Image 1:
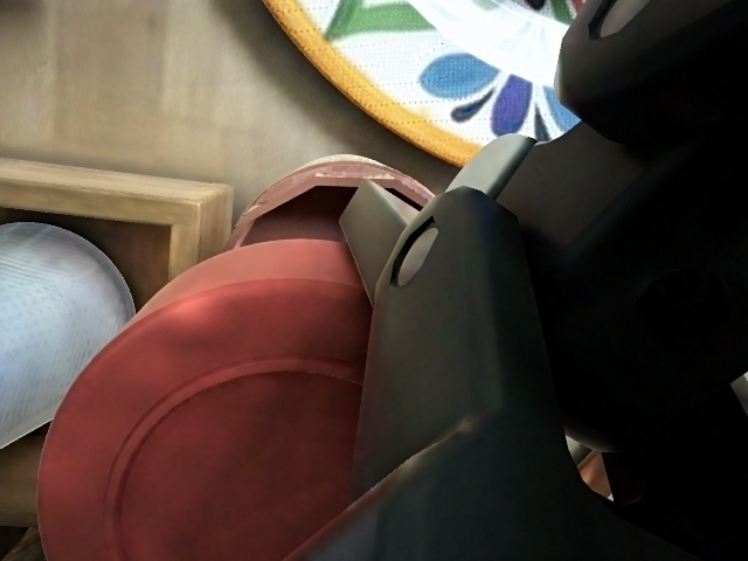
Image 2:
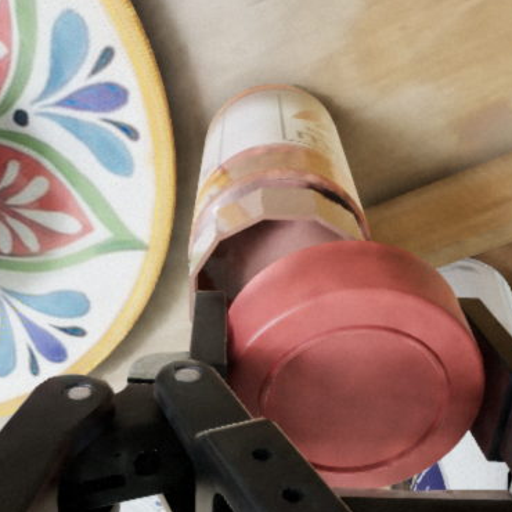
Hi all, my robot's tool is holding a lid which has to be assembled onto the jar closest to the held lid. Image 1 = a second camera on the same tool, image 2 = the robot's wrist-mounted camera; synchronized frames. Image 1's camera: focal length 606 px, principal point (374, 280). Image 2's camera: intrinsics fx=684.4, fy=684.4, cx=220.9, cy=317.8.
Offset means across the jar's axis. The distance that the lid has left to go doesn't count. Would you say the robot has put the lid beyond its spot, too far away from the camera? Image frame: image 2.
Yes
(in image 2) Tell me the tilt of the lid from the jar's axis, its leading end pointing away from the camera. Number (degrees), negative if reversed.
0
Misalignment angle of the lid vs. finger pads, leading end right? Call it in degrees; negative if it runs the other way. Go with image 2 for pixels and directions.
0
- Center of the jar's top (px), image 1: (351, 324)
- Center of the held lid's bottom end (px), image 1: (307, 438)
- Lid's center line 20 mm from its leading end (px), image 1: (294, 532)
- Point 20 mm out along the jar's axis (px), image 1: (354, 369)
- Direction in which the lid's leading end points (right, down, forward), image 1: [-0.04, -0.25, 0.97]
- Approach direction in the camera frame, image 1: [-0.05, -0.24, 0.97]
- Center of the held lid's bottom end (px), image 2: (339, 348)
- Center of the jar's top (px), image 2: (283, 301)
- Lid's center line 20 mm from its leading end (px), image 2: (354, 405)
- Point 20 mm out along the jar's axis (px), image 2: (288, 346)
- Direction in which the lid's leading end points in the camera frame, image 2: [0.00, -0.55, 0.84]
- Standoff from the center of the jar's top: 0.0201 m
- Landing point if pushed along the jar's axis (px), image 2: (329, 303)
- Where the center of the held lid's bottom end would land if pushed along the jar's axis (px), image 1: (313, 381)
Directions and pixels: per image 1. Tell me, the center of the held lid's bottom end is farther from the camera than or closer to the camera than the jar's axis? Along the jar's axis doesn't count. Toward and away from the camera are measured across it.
Farther
